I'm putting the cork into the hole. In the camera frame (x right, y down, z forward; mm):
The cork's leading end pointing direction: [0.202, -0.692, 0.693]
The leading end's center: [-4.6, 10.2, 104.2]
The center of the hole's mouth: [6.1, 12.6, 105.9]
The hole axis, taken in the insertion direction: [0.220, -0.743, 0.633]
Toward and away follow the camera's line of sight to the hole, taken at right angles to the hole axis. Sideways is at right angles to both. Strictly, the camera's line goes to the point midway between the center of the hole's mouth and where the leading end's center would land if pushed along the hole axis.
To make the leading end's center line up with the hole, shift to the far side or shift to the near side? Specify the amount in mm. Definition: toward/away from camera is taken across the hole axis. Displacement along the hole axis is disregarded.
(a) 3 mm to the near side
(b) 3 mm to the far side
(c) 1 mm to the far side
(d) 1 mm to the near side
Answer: c
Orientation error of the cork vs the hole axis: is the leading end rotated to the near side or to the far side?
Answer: far side
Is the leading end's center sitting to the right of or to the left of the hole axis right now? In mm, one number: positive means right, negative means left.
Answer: -11
